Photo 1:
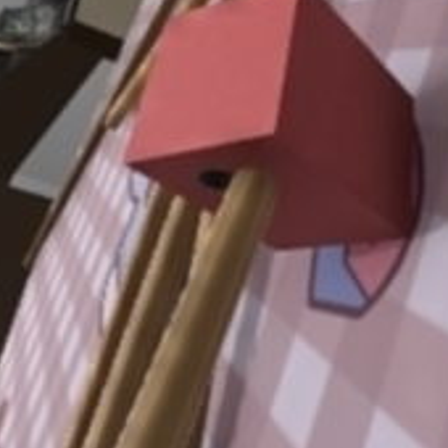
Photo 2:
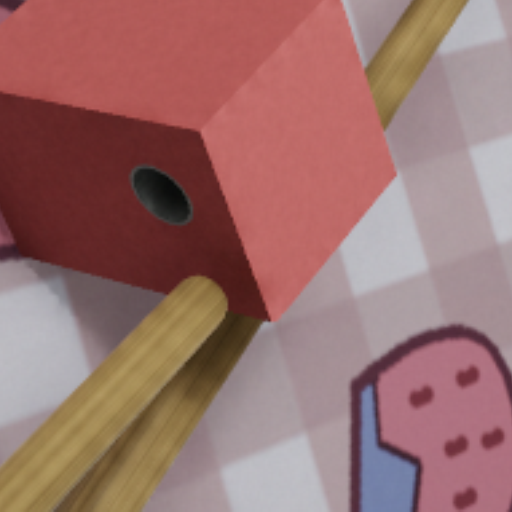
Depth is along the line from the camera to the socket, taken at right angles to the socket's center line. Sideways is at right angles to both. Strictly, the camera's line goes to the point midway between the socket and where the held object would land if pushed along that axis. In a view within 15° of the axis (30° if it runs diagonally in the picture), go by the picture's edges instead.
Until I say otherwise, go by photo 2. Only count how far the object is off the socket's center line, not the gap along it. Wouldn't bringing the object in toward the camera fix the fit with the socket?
Yes
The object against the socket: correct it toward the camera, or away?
toward the camera
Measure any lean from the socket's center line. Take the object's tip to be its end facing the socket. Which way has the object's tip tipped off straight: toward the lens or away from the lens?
Away from the lens, by 11.3°.
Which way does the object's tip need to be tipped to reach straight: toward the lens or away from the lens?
Toward the lens, by 11.3°.
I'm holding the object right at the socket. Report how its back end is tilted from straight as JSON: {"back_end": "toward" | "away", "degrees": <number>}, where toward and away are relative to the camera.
{"back_end": "toward", "degrees": 11.3}
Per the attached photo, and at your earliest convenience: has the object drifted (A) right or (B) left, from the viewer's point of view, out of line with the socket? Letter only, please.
A
